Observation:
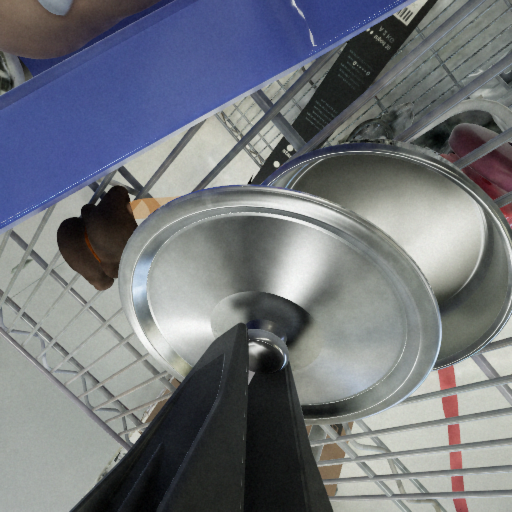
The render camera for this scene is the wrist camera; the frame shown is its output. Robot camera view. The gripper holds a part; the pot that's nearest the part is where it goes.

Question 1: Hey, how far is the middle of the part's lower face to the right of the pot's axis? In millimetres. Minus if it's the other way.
-21.1
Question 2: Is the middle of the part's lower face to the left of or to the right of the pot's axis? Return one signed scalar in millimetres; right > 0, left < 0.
-21.1
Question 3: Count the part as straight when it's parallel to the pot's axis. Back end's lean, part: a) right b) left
a
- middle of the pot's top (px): (357, 279)
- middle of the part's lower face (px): (268, 324)
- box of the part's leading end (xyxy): [144, 205, 410, 404]
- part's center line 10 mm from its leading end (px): (260, 348)
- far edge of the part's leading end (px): (242, 393)
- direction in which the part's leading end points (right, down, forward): [0.24, -0.58, 0.78]
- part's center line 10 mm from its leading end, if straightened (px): (255, 346)
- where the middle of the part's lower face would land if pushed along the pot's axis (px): (301, 265)
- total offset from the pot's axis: 21.6 mm
